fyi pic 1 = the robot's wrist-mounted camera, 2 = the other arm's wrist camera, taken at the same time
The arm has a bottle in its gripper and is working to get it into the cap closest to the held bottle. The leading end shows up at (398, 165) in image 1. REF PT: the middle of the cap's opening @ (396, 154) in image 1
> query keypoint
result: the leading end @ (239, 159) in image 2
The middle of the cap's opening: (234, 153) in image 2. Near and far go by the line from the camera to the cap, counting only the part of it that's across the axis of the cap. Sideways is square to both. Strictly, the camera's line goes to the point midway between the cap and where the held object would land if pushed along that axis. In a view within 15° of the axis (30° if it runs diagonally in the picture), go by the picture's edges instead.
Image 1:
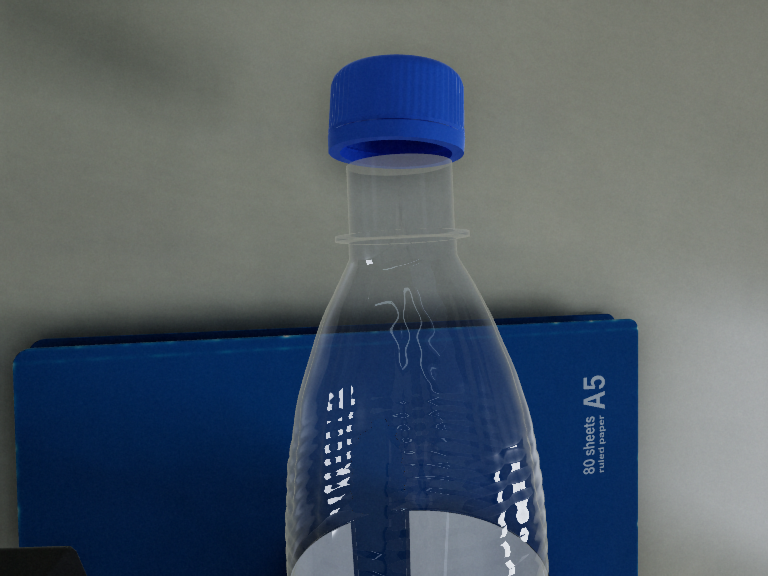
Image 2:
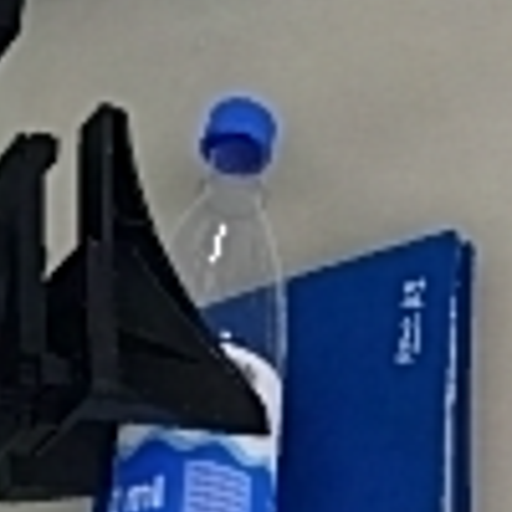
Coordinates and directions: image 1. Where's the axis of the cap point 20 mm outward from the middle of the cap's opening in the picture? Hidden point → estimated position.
(394, 240)
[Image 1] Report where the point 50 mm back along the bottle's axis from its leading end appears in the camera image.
(408, 374)
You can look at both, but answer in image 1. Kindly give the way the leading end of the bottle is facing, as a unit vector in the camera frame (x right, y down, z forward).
[-0.05, -1.00, -0.03]
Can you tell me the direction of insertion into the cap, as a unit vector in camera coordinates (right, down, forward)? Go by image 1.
[0.02, -1.00, -0.02]
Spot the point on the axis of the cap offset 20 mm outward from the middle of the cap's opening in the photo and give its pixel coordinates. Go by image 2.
(224, 195)
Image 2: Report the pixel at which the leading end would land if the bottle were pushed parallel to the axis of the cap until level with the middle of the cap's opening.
(240, 155)
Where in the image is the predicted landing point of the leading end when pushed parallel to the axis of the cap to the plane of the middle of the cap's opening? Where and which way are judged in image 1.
(399, 157)
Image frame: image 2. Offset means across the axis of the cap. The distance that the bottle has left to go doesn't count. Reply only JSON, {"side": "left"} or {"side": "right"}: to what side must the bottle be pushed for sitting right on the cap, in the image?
{"side": "left"}
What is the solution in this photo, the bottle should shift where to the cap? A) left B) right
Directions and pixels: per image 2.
A
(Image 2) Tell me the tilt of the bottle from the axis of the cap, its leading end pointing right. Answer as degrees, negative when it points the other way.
-2
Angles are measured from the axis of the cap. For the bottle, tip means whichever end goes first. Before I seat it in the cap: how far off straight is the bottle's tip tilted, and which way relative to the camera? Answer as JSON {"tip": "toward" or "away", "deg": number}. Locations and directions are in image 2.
{"tip": "away", "deg": 3}
